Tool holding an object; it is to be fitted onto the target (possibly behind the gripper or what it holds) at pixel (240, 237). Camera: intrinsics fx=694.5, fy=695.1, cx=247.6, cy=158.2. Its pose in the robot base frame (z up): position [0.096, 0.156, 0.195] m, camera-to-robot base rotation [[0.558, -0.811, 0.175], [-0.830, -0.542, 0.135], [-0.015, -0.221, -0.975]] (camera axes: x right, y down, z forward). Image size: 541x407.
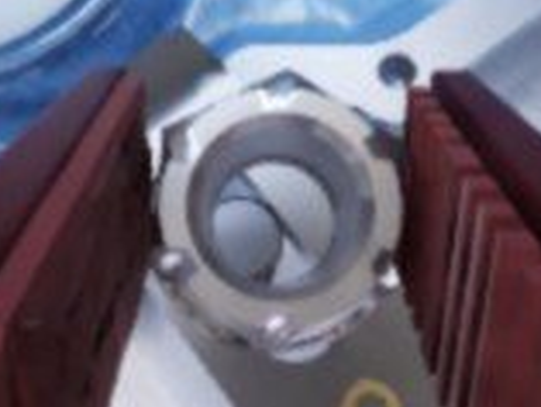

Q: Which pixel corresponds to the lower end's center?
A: (273, 223)
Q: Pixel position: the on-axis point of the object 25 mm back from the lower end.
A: (280, 204)
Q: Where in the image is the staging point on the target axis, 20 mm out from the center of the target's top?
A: (236, 221)
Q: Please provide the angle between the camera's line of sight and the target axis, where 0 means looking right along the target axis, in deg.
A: 6 degrees
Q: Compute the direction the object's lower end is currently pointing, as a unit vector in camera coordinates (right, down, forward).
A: [0.01, 0.16, 0.99]
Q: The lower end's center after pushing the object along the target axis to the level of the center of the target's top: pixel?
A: (269, 244)
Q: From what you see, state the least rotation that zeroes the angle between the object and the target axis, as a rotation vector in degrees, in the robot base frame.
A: [-2, 3, 0]
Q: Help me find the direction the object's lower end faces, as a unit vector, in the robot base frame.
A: [0.05, 0.04, -1.00]
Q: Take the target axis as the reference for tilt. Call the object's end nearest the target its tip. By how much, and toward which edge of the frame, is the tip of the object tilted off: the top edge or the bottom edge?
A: 4° toward the top edge
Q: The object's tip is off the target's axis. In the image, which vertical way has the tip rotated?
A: Up
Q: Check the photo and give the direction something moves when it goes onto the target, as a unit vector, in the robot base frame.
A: [0.00, 0.00, -1.00]
